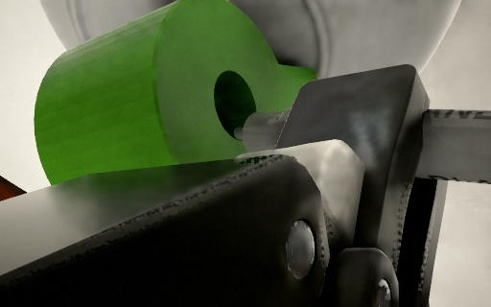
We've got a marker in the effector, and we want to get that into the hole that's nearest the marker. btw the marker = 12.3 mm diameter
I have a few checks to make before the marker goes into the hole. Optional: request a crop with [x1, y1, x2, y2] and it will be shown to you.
[80, 0, 350, 270]
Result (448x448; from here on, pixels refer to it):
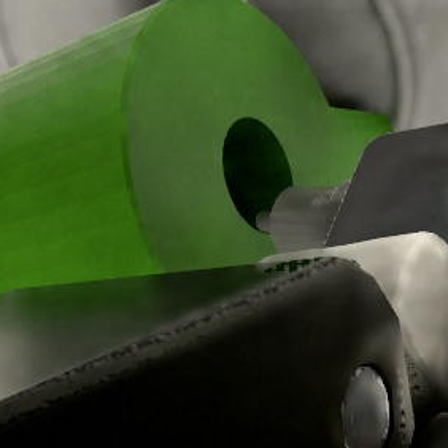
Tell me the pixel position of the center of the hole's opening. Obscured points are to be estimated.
(259, 175)
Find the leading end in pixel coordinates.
(258, 221)
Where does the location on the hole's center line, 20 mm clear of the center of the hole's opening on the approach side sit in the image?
(381, 142)
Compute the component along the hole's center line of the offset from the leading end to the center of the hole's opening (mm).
3 mm
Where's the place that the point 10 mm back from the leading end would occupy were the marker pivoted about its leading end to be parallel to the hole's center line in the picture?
(320, 206)
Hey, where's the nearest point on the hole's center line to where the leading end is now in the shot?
(278, 170)
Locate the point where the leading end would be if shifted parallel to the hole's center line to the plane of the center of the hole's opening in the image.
(239, 225)
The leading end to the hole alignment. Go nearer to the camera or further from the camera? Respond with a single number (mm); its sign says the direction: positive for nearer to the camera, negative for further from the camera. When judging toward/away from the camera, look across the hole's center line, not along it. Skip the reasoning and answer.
-8
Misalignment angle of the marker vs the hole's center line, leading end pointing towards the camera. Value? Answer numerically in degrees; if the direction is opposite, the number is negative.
-10.7
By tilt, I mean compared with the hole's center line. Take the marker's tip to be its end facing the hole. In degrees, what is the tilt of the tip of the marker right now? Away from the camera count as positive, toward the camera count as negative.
+10.7°
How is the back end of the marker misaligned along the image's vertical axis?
Tilted down
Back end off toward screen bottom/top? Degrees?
Toward screen bottom, 11.5°
